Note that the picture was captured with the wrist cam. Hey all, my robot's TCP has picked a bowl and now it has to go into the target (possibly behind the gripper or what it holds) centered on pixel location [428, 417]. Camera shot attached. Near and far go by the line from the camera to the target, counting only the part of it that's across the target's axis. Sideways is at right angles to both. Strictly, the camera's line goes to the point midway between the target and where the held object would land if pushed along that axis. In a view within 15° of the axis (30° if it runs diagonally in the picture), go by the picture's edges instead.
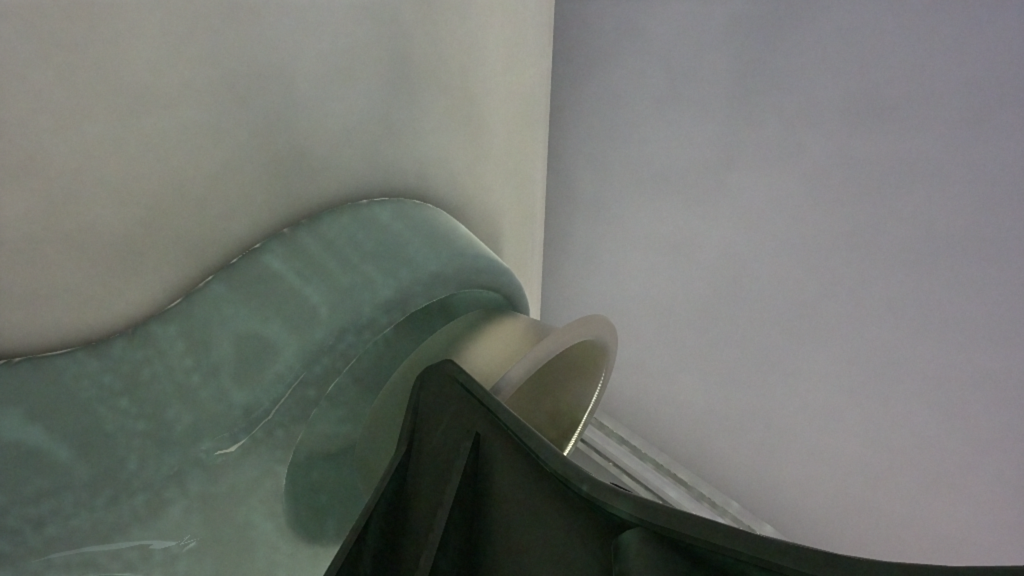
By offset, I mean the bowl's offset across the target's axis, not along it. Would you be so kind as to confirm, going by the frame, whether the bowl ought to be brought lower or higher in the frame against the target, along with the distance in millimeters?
Lower, 11.4 mm
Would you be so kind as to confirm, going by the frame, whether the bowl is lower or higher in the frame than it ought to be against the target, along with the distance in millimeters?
Higher, 11.4 mm
